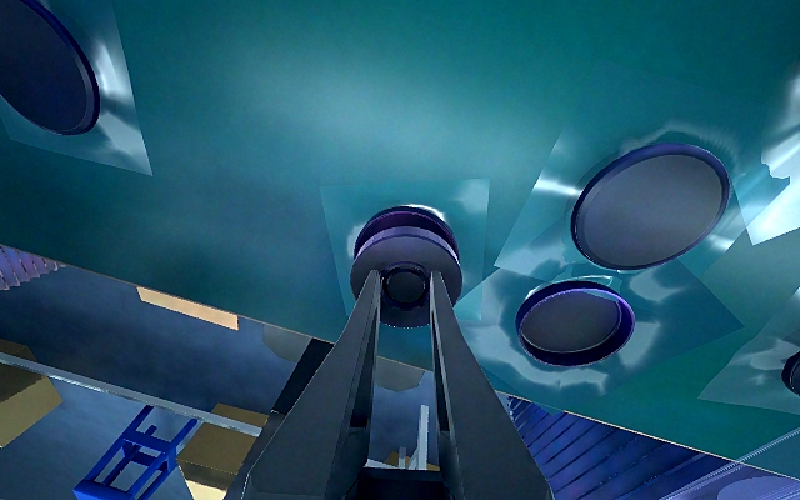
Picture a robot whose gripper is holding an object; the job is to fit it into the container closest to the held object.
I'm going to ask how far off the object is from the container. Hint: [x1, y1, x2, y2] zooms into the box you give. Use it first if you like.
[330, 160, 510, 340]
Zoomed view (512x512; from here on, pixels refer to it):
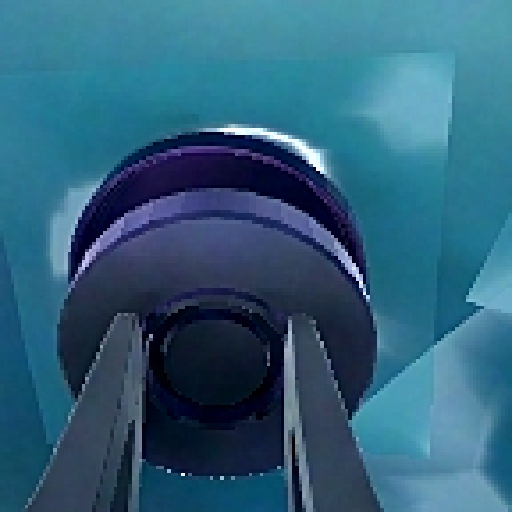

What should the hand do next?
Tilt the object's rear end 5° to the left, pivoting on its leading end. Move the object 0.2 cm to the left and 0.2 cm away from the viewer. Then push it straight in.

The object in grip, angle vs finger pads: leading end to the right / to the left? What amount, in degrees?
0°

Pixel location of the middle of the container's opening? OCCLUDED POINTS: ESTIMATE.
[214, 289]

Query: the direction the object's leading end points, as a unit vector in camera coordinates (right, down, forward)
[0.04, -0.45, 0.89]

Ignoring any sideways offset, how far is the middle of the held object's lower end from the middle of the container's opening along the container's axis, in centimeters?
1.5 cm

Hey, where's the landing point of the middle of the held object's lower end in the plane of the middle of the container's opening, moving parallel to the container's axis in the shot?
[225, 283]

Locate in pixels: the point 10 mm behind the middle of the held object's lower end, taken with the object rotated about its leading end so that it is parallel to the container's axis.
[211, 354]
